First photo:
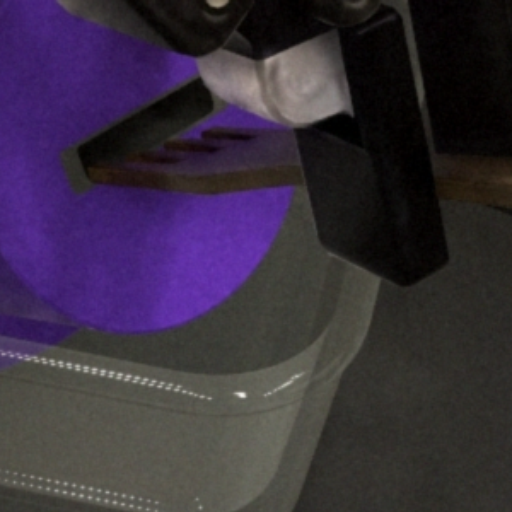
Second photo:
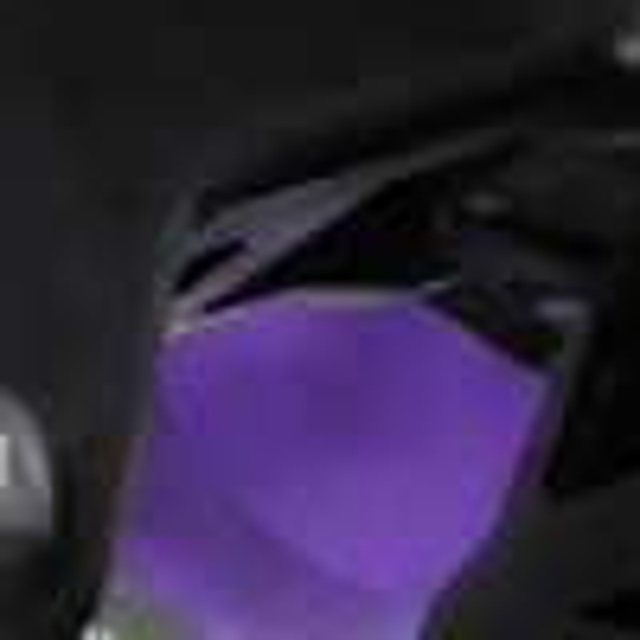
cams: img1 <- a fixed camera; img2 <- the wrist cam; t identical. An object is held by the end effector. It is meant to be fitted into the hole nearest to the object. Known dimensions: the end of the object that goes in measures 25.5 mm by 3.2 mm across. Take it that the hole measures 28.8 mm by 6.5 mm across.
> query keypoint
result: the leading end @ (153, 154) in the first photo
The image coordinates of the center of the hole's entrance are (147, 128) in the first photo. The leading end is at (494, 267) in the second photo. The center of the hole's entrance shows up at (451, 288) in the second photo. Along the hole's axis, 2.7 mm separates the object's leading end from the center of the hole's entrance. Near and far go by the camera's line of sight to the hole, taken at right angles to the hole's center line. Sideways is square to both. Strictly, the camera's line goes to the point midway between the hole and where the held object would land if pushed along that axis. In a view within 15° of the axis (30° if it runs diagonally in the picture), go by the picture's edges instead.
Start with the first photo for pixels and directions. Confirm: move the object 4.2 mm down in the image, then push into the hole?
Not yet. That move goes the wrong way. Tilt the object's rear end 11° away from the camera, pivoting on its leading end. Roll it 10° counterclockwise, as seen from its rear end. Move the object 4.2 mm up in the image. Then slide it straight in.
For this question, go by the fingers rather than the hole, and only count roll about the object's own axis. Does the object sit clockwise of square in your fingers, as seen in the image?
Yes
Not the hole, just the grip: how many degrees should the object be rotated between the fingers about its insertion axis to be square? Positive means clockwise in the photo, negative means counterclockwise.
-8°
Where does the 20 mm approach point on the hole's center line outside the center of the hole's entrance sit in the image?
(223, 132)
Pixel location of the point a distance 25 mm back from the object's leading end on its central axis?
(223, 159)
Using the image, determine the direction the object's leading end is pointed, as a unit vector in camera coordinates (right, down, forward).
[-0.49, -0.09, 0.87]
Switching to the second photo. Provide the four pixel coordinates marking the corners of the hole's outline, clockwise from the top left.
(350, 190), (576, 336), (554, 383), (322, 235)
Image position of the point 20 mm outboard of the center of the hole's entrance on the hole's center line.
(534, 218)
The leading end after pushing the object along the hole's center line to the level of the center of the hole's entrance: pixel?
(483, 275)
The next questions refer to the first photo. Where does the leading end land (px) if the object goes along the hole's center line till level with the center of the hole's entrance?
(144, 153)
